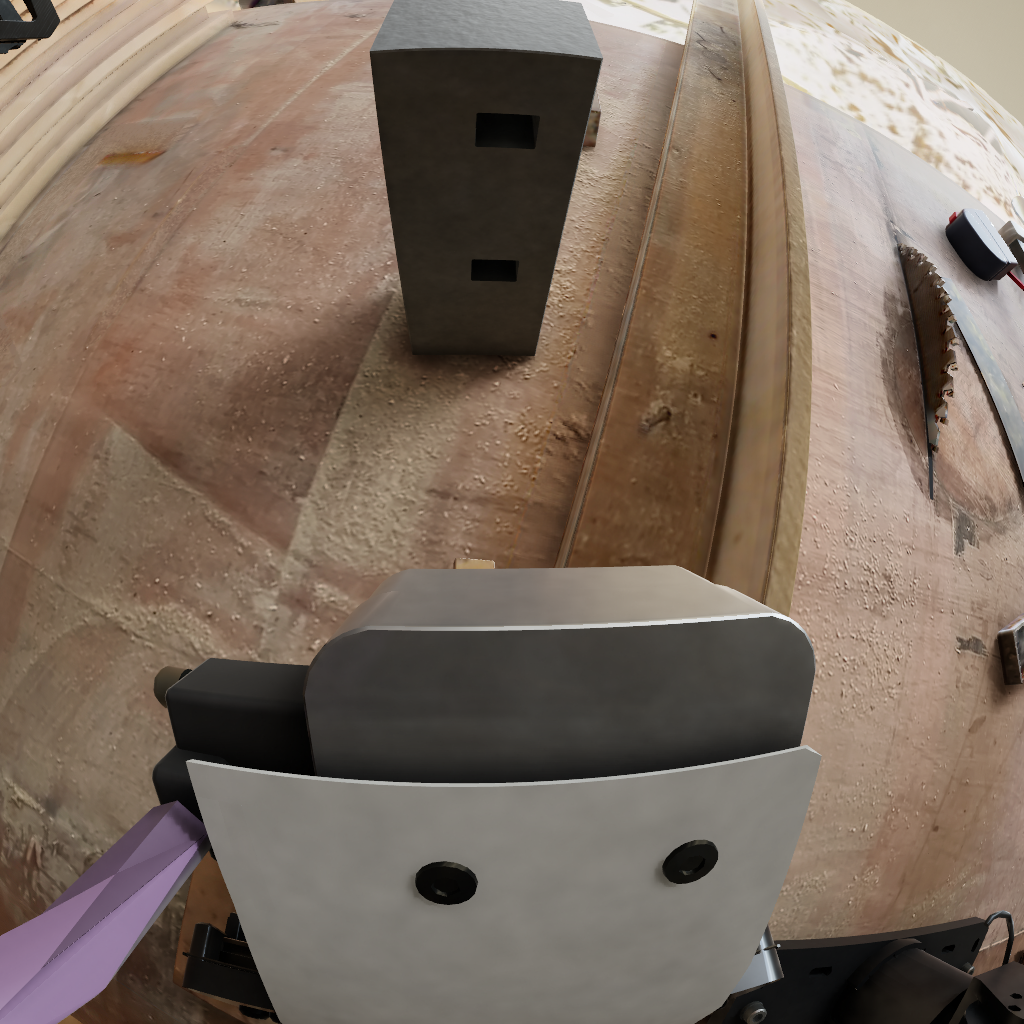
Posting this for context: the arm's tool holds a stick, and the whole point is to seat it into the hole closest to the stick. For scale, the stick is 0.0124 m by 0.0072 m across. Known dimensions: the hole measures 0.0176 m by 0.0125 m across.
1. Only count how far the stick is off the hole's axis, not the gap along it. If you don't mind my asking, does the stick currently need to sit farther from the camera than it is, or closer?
closer
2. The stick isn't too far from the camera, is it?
Yes, it is.
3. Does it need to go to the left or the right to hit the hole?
right
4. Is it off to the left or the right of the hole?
left
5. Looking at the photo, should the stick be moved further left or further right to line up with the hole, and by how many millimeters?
Further right, 7.3 mm
